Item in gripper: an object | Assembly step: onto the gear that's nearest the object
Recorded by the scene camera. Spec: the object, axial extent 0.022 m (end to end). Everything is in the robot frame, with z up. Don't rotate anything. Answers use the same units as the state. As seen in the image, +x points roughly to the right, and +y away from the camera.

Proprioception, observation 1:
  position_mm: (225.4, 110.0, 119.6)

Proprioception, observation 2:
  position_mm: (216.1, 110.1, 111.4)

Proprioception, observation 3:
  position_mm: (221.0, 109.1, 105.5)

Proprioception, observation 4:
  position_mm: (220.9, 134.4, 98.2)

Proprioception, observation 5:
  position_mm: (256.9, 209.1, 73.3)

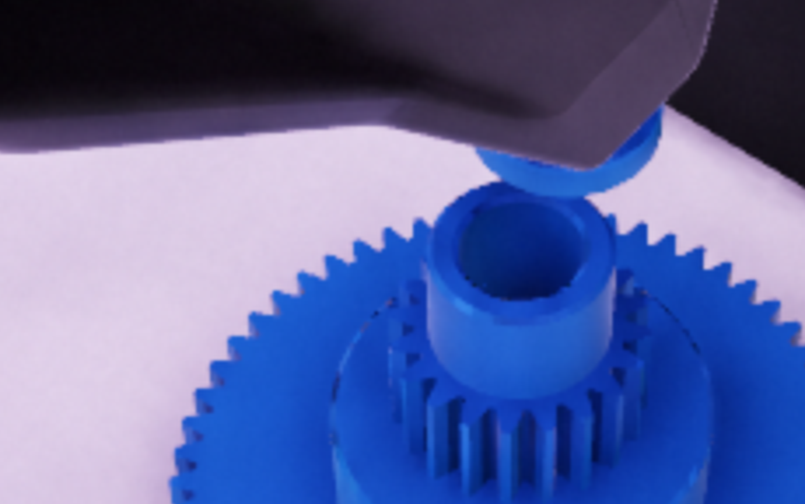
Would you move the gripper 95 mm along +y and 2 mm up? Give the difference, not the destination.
(0.0, 95.0, 2.0)

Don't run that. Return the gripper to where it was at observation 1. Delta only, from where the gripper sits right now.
(-31.5, -99.1, 46.3)
